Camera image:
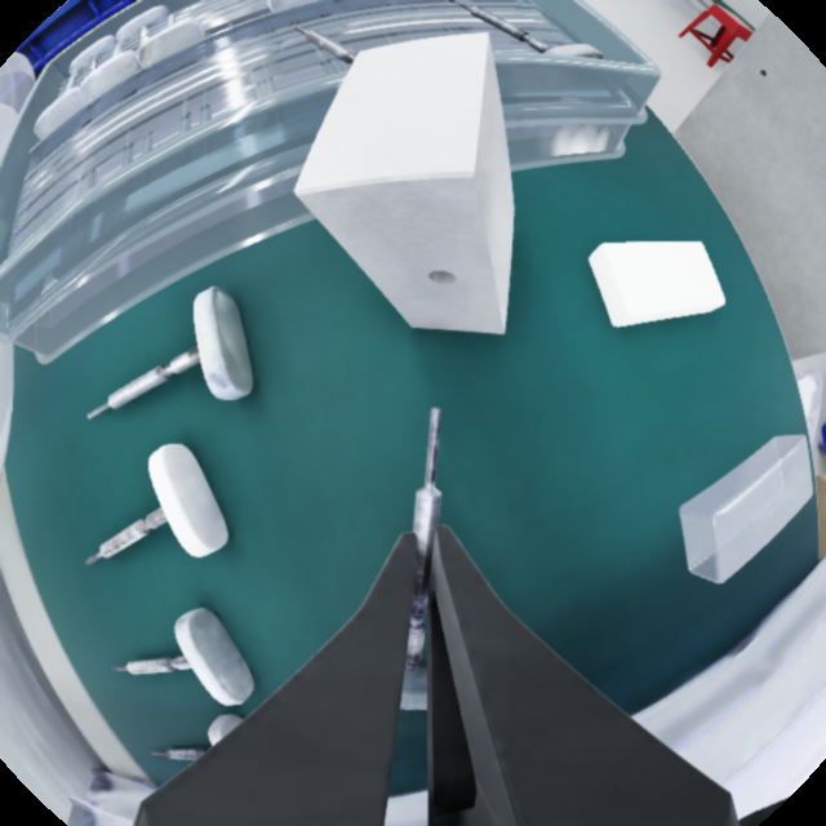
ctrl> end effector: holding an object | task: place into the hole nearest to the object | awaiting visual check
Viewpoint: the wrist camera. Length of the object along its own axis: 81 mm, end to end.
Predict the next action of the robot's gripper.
Swing the object's back end 4 degrees left and 11 degrees towards the camera, pivoting on its leading end. Move the object 2.9 mm left and 3.7 mm towards the camera. Then slide it straight in.

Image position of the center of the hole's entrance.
(442,277)

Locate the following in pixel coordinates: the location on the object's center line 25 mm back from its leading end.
(426,517)

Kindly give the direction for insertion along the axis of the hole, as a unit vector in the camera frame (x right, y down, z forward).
[0.16, -0.98, 0.09]

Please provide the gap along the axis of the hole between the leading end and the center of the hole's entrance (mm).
28.6

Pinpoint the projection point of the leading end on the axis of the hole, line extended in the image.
(423,403)

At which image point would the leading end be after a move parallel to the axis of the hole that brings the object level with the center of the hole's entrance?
(454,286)
